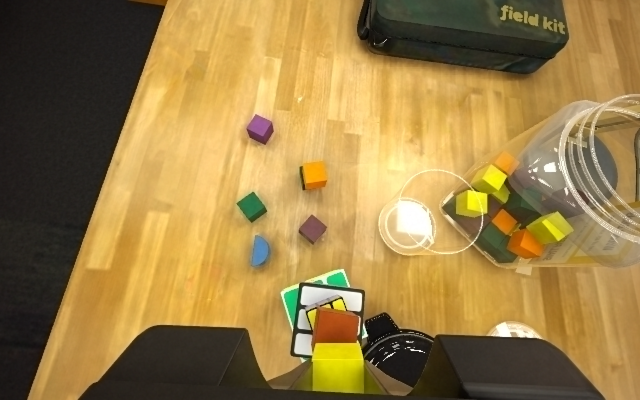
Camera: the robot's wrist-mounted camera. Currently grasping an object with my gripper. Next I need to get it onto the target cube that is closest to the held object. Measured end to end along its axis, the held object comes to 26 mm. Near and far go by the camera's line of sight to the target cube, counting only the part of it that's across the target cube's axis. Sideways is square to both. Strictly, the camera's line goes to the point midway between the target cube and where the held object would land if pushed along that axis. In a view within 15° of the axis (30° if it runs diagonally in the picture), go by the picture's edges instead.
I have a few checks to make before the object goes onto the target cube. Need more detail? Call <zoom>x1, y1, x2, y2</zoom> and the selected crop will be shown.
<zoom>290, 250, 440, 400</zoom>
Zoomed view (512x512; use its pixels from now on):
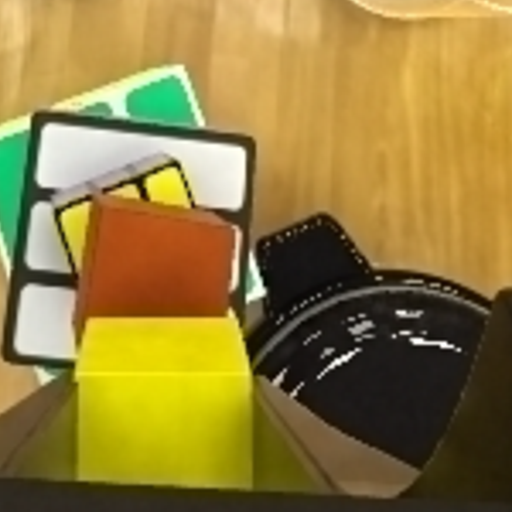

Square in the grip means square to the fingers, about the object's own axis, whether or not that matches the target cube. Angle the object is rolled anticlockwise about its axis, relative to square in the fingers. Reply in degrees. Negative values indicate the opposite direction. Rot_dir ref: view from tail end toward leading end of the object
+2

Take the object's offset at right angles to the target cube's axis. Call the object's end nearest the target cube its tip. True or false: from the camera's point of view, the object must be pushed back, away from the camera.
False

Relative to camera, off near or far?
Far

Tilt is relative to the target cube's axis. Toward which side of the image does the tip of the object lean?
Right

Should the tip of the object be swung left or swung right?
It should be swung left.

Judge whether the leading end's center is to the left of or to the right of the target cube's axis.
left

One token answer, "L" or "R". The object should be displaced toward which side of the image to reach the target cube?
R

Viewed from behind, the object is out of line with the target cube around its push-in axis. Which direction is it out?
Counterclockwise

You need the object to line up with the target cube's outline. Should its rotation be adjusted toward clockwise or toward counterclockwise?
It should be adjusted toward clockwise.
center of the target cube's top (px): (159, 293)
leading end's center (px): (164, 399)
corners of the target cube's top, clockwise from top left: (100, 204), (238, 227), (221, 384), (76, 361)
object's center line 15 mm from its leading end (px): (164, 439)
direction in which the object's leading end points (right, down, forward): [0.06, 0.19, 0.98]

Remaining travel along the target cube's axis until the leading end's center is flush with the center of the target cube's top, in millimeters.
Unclear when looking along the axis: probably 0 to 15 mm. A look from the side would help.
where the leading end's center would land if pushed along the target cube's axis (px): (158, 385)
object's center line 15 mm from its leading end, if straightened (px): (178, 431)
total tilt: 9°
